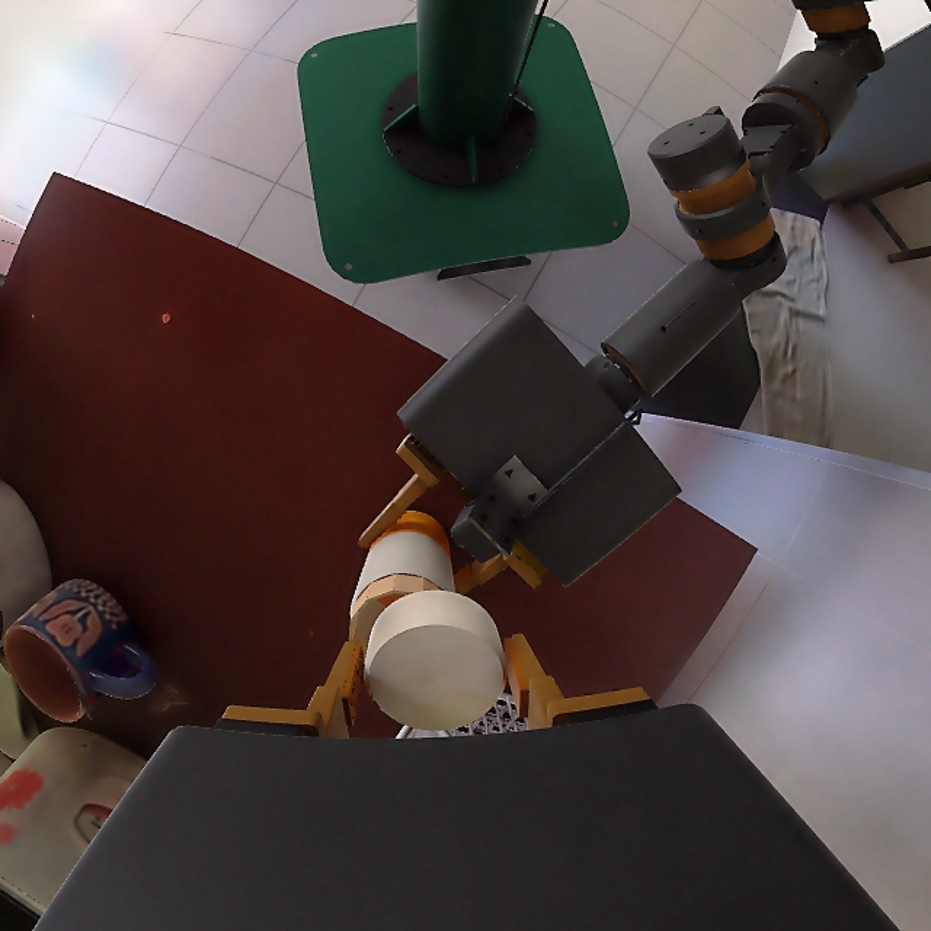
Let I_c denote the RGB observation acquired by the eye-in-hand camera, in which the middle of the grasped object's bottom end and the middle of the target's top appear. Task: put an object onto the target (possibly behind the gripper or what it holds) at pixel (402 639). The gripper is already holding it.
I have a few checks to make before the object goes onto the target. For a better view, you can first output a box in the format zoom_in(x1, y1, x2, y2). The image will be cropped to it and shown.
zoom_in(230, 460, 570, 800)
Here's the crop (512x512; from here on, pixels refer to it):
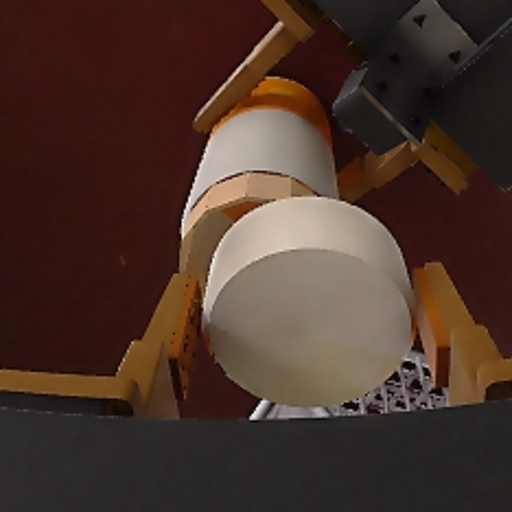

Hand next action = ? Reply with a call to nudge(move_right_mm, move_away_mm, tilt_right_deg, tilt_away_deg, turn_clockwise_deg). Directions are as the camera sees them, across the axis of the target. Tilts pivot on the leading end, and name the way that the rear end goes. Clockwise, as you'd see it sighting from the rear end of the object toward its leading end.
nudge(-13.6, 7.8, 0, 0, 0)
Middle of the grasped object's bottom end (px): (308, 283)
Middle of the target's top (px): (259, 269)
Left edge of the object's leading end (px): (210, 278)
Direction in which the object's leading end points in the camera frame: [-0.07, -0.18, 0.98]
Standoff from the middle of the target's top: 1.94 cm
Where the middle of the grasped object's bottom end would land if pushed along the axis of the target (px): (307, 248)
